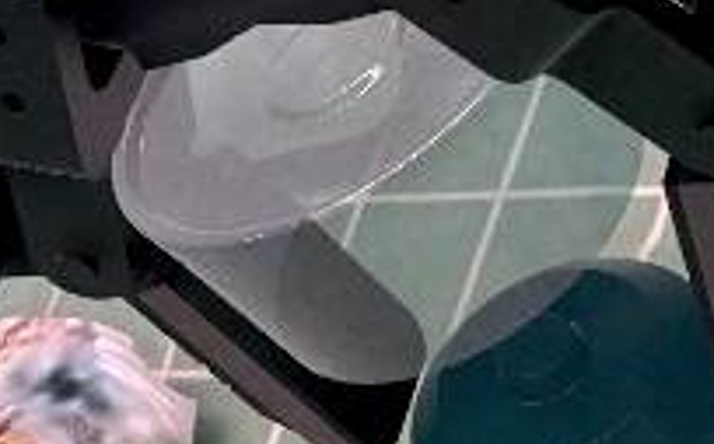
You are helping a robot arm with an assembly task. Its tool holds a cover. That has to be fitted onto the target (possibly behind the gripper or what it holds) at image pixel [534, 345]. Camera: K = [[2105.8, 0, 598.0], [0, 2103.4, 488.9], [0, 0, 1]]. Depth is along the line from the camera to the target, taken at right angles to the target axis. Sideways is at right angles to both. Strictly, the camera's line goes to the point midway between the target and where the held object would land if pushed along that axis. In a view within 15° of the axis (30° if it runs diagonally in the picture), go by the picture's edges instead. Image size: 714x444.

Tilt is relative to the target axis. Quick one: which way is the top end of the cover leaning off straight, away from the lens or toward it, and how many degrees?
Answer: Away from the lens, 8.3°

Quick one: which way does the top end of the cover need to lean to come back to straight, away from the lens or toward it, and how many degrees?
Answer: Toward the lens, 8.3°

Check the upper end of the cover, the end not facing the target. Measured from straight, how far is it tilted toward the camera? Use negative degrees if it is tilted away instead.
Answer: -8.3°

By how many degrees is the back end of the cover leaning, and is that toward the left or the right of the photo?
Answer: 3.8°, toward the left.

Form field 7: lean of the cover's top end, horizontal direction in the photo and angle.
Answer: Left, 3.8°

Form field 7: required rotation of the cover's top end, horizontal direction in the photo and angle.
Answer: Right, 3.8°
